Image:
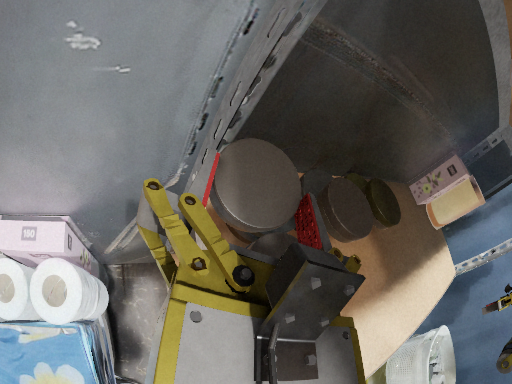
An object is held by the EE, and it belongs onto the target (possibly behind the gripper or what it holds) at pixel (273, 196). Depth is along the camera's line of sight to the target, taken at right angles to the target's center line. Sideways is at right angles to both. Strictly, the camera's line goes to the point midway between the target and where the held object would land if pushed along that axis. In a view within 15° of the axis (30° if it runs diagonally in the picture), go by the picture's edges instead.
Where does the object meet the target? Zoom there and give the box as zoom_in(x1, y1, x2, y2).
zoom_in(110, 80, 340, 310)
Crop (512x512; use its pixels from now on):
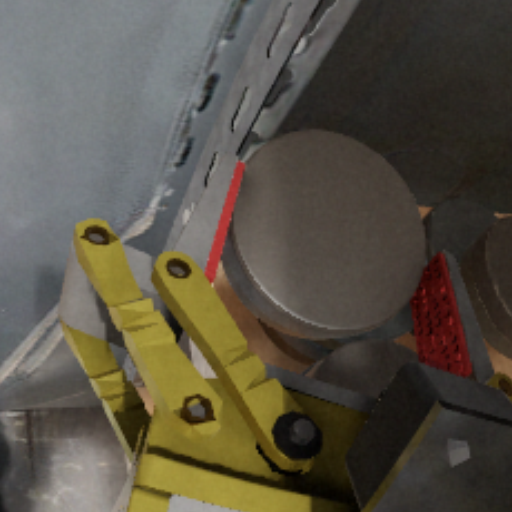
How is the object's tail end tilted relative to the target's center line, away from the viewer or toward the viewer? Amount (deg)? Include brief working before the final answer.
If it were straight, the object would be seen about 40° from end-on
It's seen about 29° from end-on
Its tail end leans 40 - 29 = 11° toward the viewer, so its leading end points away from the viewer
=> 11° toward
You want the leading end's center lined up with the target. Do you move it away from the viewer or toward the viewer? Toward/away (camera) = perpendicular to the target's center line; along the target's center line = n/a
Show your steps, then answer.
Leading end at (310, 245), target at (365, 258)
Gap along the axis ≈ 15.4 mm
Pushed straight on, it lands at (295, 263)
Its miss has a component of 52.4 px toward the viewer
Scale that way ≈ 1.73 px/mm
Offset = 52.4 / 1.73 = 30.3 mm
=> away
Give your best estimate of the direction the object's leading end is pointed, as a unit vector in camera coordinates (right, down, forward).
[-0.41, 0.30, 0.86]
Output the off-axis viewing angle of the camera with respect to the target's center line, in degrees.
43
